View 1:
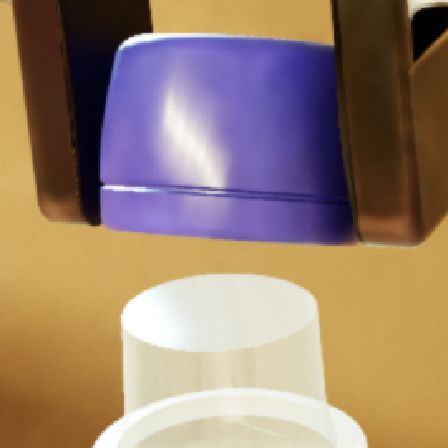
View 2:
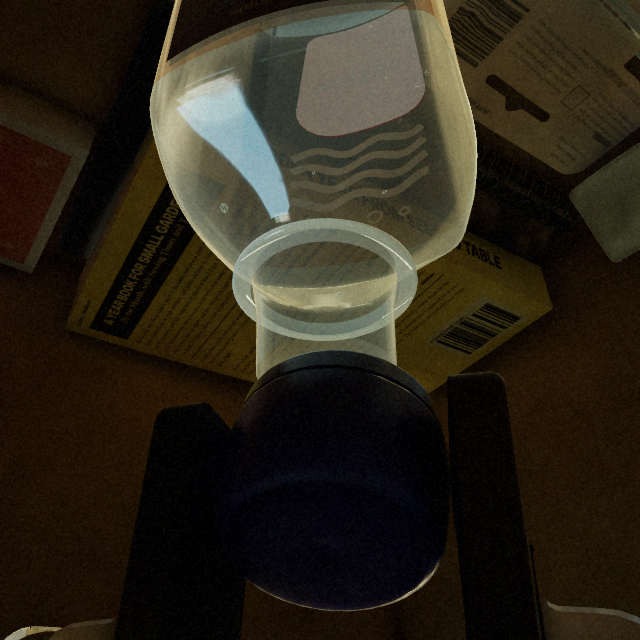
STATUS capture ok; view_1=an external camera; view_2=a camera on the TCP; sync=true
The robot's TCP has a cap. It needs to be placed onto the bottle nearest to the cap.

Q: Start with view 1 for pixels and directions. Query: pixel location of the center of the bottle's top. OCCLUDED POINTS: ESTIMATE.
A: [219, 309]

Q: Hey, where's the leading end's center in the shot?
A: [231, 236]

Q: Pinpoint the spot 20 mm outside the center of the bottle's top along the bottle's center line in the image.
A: [208, 147]

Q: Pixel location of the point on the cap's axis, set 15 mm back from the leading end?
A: [240, 106]

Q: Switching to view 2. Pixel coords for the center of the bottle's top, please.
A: [326, 375]

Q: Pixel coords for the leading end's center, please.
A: [340, 425]

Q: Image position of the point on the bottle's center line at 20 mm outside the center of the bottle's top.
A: [328, 495]

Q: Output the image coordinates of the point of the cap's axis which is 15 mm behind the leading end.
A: [331, 504]

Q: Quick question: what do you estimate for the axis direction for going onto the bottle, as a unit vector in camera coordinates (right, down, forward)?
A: [-0.01, -0.81, 0.59]

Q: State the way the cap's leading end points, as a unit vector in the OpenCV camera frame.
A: [0.10, -0.55, 0.83]

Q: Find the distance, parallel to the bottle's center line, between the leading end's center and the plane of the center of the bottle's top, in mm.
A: 9.3 mm

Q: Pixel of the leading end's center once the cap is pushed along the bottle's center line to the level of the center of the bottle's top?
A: [338, 373]

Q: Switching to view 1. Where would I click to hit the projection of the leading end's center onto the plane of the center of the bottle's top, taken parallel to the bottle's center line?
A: [235, 311]

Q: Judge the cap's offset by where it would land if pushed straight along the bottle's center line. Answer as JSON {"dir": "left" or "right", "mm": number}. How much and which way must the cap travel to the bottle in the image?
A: {"dir": "left", "mm": 1.9}

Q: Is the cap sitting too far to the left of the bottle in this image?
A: No

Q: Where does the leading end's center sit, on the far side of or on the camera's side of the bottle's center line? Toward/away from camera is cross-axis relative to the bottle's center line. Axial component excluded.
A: Camera's side

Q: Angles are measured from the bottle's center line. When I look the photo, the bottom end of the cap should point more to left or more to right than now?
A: right

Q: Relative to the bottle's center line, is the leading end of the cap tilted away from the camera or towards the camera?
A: Towards
